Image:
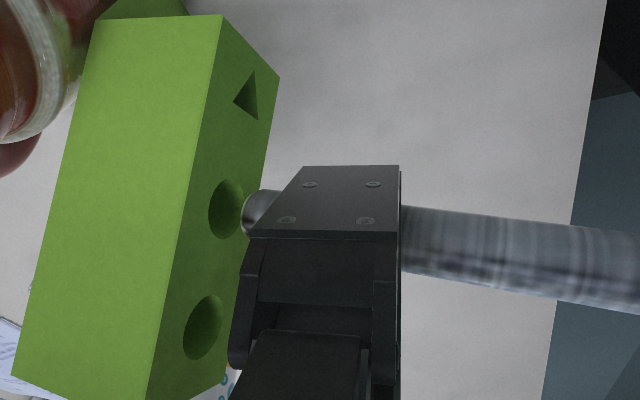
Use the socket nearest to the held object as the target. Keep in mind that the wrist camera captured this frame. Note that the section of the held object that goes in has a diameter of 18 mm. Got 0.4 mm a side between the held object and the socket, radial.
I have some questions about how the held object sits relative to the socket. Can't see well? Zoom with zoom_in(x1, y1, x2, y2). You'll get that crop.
zoom_in(170, 50, 500, 380)
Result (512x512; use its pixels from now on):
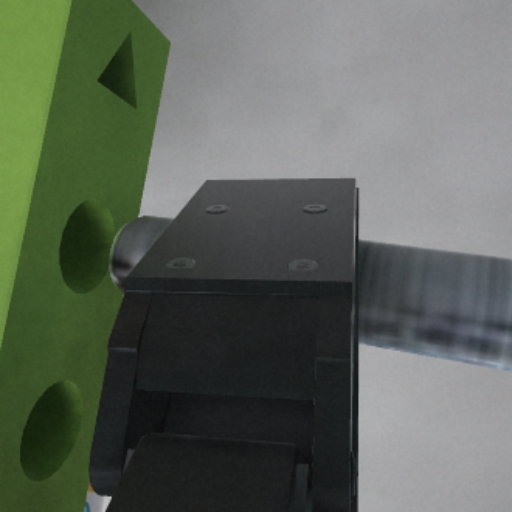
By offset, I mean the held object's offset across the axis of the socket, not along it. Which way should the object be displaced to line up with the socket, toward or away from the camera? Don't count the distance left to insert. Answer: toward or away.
toward
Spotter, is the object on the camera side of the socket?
No
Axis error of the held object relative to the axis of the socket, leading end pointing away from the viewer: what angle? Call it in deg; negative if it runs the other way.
0
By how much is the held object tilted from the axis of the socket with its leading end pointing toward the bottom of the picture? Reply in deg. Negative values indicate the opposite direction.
0
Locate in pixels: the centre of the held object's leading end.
(127, 255)
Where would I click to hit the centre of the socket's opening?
(89, 246)
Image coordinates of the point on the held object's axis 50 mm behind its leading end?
(384, 294)
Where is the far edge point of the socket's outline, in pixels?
(113, 250)
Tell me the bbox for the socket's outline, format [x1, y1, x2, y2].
[59, 198, 114, 294]
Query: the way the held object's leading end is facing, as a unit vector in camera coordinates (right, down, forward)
[-0.93, -0.12, 0.34]
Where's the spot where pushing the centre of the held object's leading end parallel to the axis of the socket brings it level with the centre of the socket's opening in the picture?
(97, 251)
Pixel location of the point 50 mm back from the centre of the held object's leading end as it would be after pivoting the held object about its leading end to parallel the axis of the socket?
(384, 296)
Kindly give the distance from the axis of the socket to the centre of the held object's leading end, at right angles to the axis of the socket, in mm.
3.1 mm
